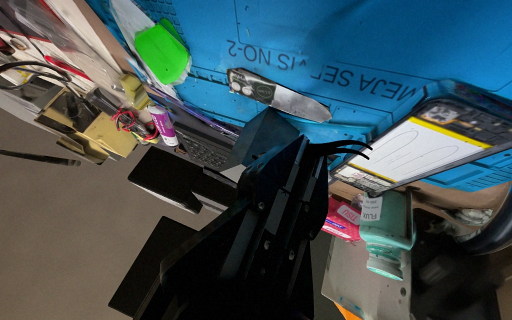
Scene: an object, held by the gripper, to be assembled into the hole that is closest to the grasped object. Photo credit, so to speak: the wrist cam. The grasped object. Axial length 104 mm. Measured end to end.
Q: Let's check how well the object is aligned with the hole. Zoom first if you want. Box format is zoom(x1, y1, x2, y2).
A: zoom(200, 100, 300, 200)
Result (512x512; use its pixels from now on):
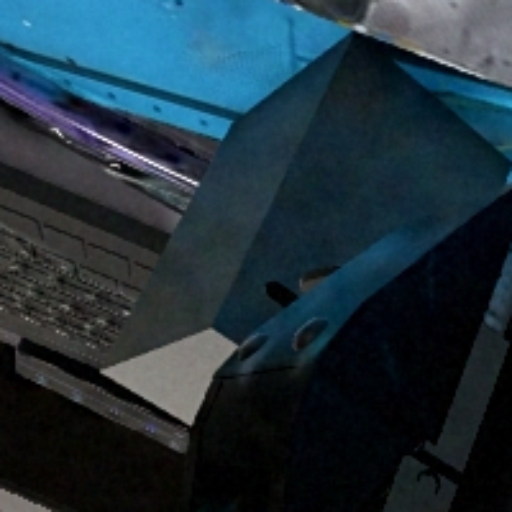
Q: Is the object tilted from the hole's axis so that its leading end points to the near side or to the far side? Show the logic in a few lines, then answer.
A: Leading end at (310, 290)
10 mm back along its center line: (335, 287)
If it were straight, that would be at (339, 279)
The difference has a component of 6.2 px to the near side
At about 4.31 px/mm, that's 6.2 / 4.31 = 1.4 mm
Its back end leans asin(1.4 / 10) = 8° that way, so its leading end points to the far side
Answer: Far side
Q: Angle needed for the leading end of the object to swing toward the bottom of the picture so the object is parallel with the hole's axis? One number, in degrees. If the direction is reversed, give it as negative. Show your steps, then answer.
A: Leading end at (310, 290)
10 mm back along its center line: (335, 287)
If it were straight, that would be at (339, 279)
The difference has a component of 6.3 px toward the bottom of the picture
At about 5.39 px/mm, that's 6.3 / 5.39 = 1.2 mm
Its back end leans asin(1.2 / 10) = 7° that way, so its leading end points toward the top of the picture
Answer: 7
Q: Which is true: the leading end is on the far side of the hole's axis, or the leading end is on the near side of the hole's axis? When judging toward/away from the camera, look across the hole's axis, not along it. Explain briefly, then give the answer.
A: Leading end at (310, 290), hole at (288, 300)
Gap along the axis ≈ 10.7 mm
Pushed straight in, it lands at (282, 301)
Its miss has a component of 6.8 px to the near side
Scale that way ≈ 4.05 px/mm
Offset = 6.8 / 4.05 = 1.7 mm
Answer: Near side
